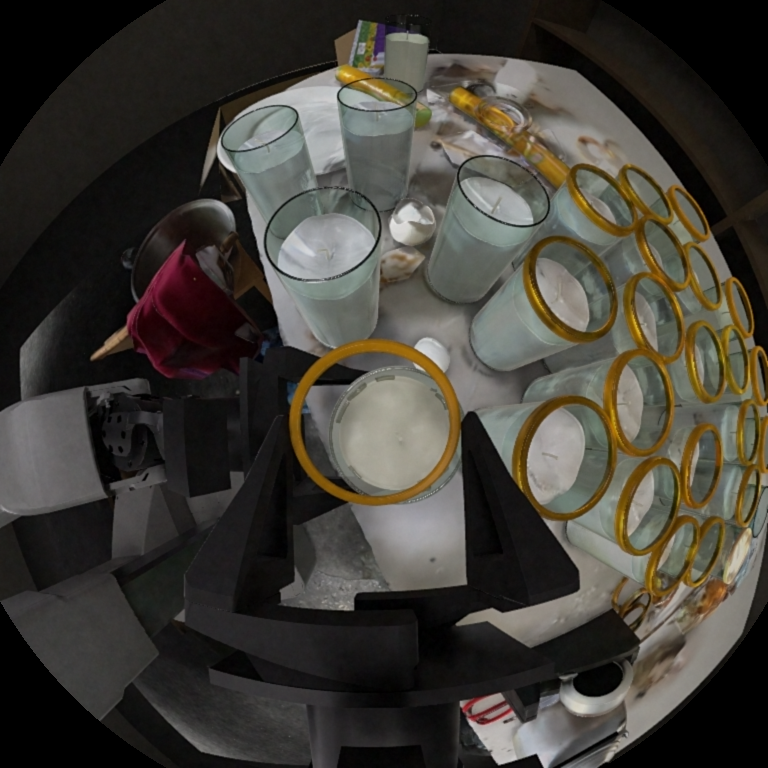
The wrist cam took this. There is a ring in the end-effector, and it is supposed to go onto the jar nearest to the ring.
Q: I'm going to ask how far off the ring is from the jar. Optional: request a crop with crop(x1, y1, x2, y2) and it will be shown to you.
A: crop(230, 230, 530, 530)
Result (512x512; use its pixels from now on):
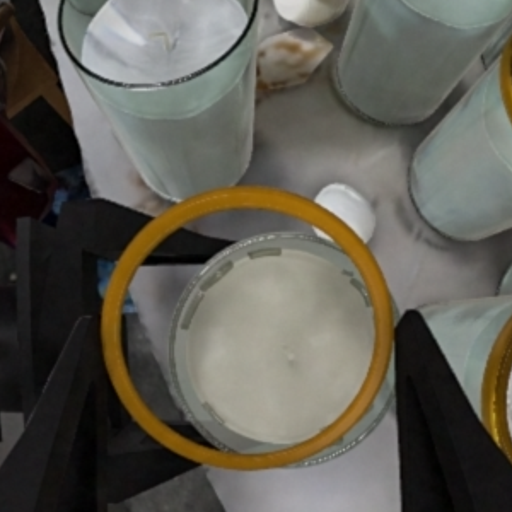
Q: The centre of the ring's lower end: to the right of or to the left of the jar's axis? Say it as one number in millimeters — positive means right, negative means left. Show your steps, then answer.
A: Leading end at [247, 331], jar at [288, 352]
Gap along the axis ≈ 11.7 mm
Pushed straight on, it lands at [248, 330]
Its miss has a component of 39.8 px left
Scale that way ≈ 3.51 px/mm
Offset = 39.8 / 3.51 = 11.3 mm
So: -11.3
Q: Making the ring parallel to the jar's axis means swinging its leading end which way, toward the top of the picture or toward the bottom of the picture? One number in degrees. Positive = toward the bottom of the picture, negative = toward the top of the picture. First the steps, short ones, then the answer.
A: Leading end at [247, 331]
10 mm back along its center line: [247, 341]
If it were straight, that would be at [246, 332]
The difference has a component of 9.3 px toward the bottom of the picture
At about 4.09 px/mm, that's 9.3 / 4.09 = 2.3 mm
Its rear end leans asin(2.3 / 10) = 13° that way, so its leading end points toward the top of the picture
So: 13
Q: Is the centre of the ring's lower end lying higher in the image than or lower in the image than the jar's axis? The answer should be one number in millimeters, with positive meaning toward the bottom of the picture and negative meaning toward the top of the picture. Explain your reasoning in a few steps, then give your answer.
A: Leading end at [247, 331], jar at [288, 352]
Gap along the axis ≈ 11.7 mm
Pushed straight on, it lands at [248, 330]
Its miss has a component of 22.0 px toward the top of the picture
Scale that way ≈ 3.49 px/mm
Offset = 22.0 / 3.49 = 6.3 mm
So: -6.3
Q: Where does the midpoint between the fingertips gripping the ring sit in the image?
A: [247, 324]
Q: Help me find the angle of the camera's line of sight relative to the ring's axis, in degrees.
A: 14
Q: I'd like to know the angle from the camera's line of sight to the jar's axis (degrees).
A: 5
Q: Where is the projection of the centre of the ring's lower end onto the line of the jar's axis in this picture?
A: [290, 355]
